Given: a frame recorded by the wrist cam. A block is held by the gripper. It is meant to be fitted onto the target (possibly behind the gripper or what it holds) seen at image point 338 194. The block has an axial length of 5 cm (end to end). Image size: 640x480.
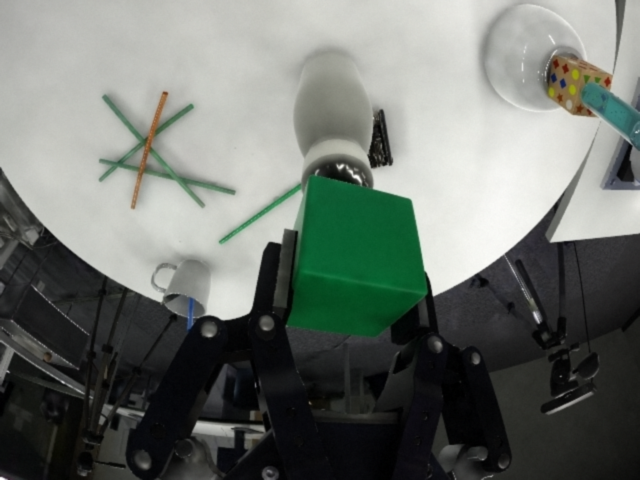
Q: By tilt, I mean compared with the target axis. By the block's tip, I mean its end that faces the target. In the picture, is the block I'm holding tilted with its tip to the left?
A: No
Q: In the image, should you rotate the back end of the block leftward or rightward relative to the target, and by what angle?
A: Rightward, 3.3°
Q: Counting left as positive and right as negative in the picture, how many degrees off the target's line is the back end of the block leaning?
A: 3.3°
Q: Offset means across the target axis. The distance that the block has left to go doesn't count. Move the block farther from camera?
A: Yes
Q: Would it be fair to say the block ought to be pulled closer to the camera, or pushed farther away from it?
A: pushed
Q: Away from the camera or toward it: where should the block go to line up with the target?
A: Away from it
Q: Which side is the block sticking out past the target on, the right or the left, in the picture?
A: right
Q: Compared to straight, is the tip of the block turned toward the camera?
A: Yes
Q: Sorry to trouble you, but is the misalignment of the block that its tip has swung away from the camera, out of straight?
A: No
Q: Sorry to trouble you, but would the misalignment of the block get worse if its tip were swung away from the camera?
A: No
